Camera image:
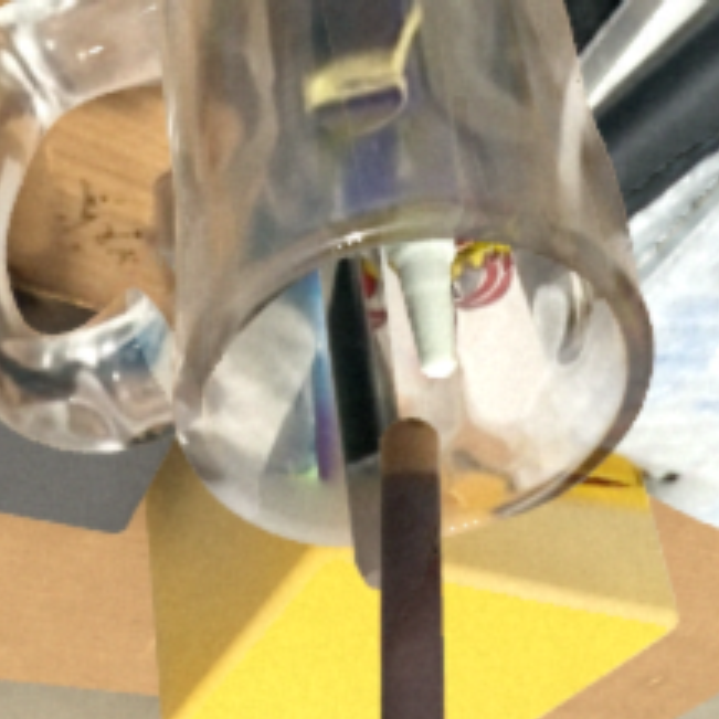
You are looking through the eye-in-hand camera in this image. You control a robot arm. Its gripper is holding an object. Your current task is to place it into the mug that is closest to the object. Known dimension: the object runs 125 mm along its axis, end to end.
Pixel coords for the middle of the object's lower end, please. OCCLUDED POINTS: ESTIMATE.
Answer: (410, 430)
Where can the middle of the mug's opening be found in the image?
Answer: (417, 419)
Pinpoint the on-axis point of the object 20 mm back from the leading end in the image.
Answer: (410, 559)
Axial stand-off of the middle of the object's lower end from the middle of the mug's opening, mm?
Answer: 13 mm
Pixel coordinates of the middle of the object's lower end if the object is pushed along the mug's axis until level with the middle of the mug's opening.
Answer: (396, 352)
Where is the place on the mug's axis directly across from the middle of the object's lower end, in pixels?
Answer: (430, 492)
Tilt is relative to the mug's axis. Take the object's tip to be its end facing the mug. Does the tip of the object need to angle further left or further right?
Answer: Further left
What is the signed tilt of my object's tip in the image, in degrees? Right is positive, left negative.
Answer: 8°
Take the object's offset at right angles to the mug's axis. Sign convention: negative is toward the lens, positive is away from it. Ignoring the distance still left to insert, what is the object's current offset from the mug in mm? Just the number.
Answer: -15
